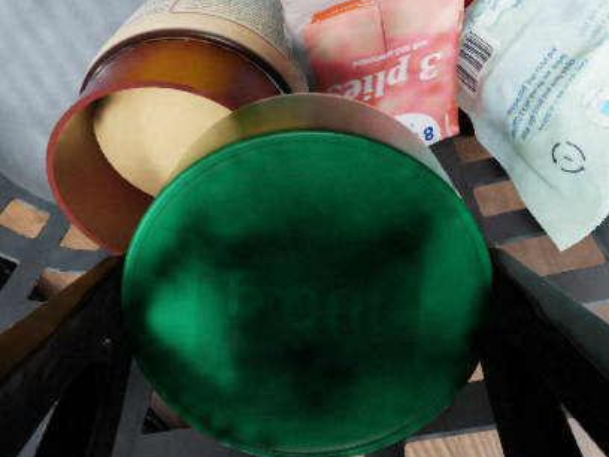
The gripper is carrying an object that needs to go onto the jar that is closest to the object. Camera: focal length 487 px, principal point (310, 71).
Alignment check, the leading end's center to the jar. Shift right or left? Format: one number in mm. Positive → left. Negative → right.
34

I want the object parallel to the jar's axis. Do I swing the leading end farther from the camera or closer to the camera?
closer

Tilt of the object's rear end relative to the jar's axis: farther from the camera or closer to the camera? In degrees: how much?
closer, 16°

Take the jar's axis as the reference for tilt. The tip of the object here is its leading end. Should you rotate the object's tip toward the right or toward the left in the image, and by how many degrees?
Toward the left, 2°

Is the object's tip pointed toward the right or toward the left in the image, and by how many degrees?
Toward the right, 2°
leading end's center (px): (308, 237)
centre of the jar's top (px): (168, 186)
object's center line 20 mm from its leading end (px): (308, 295)
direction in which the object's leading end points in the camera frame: [0.00, -0.20, 0.98]
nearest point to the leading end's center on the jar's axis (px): (154, 221)
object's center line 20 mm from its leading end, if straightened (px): (305, 318)
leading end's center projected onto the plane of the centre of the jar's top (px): (309, 201)
